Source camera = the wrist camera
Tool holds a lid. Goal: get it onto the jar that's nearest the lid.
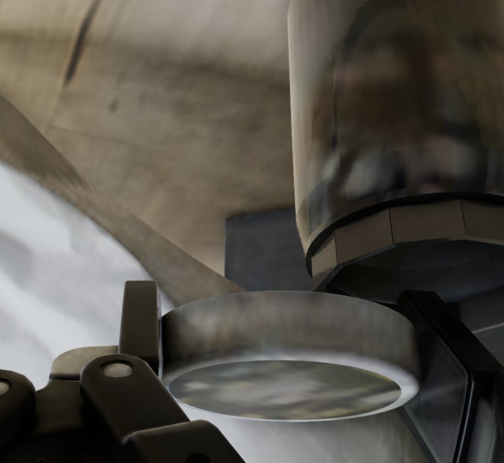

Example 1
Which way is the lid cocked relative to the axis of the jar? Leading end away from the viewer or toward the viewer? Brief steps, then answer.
If it were straight, the lid would be seen about 67° from end-on
It's seen about 71° from end-on
Its rear end leans 71 - 67 = 4° away from the viewer, so its leading end points toward the viewer
So: toward

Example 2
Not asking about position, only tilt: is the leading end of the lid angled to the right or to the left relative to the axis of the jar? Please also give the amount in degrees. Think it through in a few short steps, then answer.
Leading end at (279,337)
10 mm back along its center line: (280,384)
If it were straight, that would be at (281,383)
The difference has a component of 0.5 px to the left
At about 4.95 px/mm, that's 0.5 / 4.95 = 0.1 mm
Its rear end leans asin(0.1 / 10) = 1° that way, so its leading end points to the right
So: right, 1 degree
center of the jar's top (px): (432,294)
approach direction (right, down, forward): [0.07, -0.86, 0.50]
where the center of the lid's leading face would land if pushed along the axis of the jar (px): (278,297)
